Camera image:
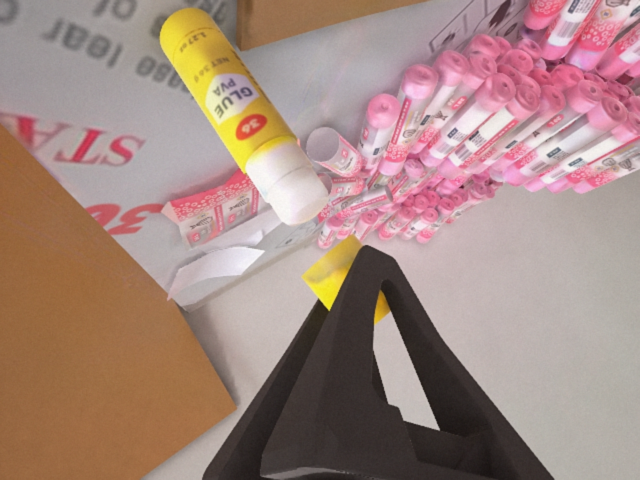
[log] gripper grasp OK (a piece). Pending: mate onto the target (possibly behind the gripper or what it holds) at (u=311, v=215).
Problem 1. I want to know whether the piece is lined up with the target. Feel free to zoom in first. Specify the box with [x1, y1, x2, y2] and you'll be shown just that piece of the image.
[240, 170, 410, 340]
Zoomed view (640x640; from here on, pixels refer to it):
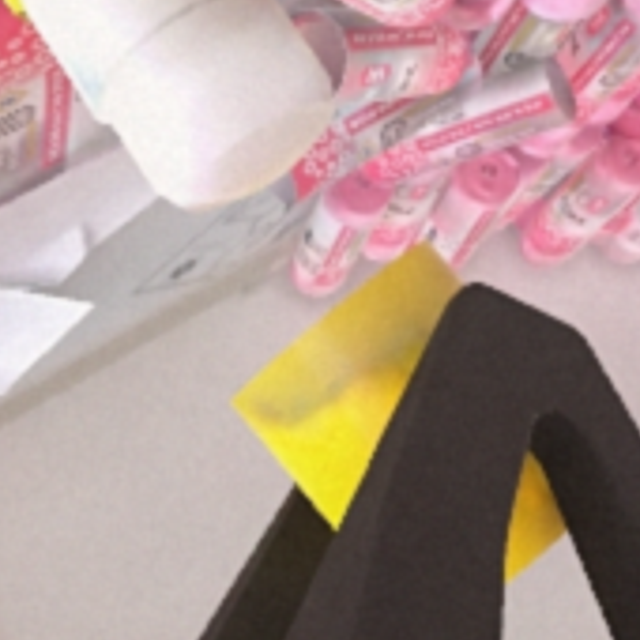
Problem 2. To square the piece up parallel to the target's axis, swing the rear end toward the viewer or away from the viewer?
Toward
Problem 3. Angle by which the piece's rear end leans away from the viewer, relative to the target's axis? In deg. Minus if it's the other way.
6
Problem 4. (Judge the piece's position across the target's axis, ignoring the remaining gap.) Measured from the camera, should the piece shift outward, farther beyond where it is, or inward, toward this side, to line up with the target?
Inward
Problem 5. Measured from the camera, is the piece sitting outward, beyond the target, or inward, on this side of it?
Outward
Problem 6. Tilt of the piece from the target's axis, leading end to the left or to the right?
Left
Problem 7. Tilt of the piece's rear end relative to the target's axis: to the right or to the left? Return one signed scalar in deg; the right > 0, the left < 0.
5
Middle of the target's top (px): (268, 170)
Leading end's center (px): (329, 320)
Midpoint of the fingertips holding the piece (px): (444, 387)
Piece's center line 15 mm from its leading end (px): (425, 435)
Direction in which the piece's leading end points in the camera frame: [-0.64, -0.76, 0.10]
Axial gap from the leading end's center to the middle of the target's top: 15.1 mm
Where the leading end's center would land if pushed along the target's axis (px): (247, 201)
